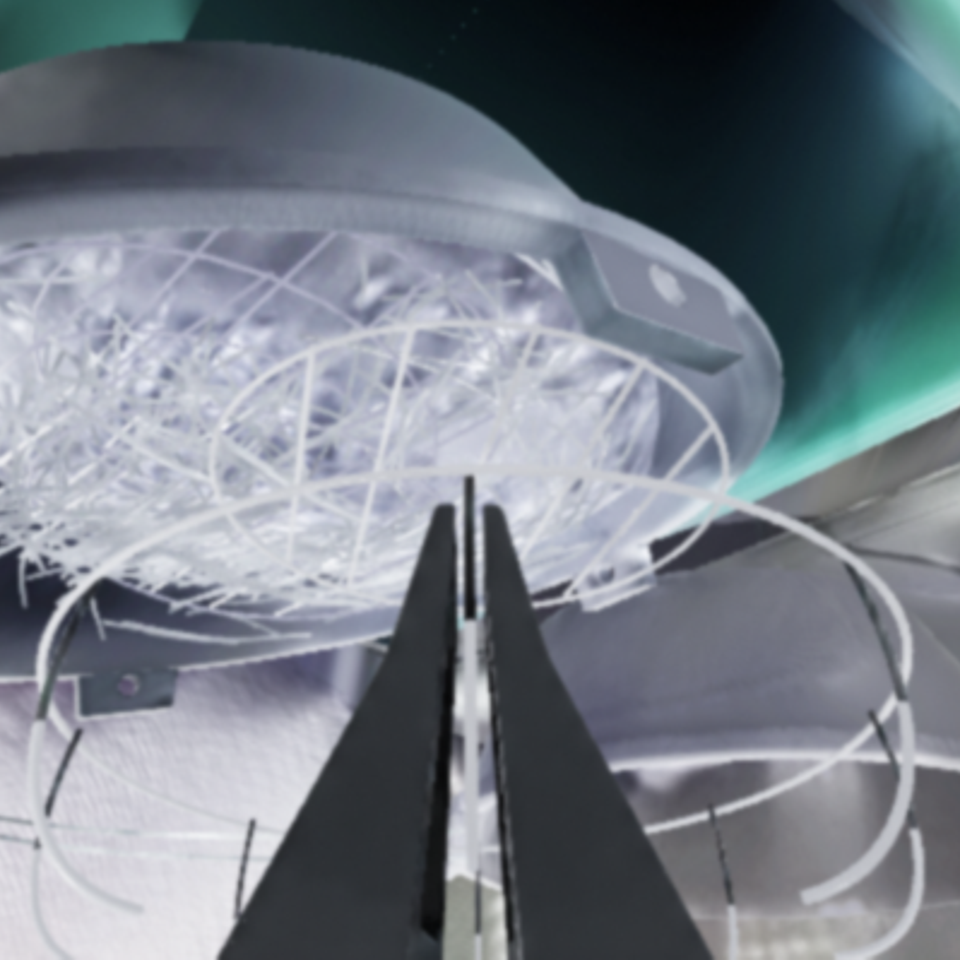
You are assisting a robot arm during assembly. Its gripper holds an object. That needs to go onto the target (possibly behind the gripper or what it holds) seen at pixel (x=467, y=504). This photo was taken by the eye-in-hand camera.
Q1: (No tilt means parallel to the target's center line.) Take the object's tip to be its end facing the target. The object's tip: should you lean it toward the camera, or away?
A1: toward
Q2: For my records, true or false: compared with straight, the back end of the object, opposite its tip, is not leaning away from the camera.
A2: True
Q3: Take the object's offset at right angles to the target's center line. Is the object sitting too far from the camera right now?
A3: Yes
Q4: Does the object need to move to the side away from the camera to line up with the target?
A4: No
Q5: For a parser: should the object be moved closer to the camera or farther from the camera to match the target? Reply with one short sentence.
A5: It should be moved closer to the camera.
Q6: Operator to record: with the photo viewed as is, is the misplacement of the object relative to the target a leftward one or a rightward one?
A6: Rightward
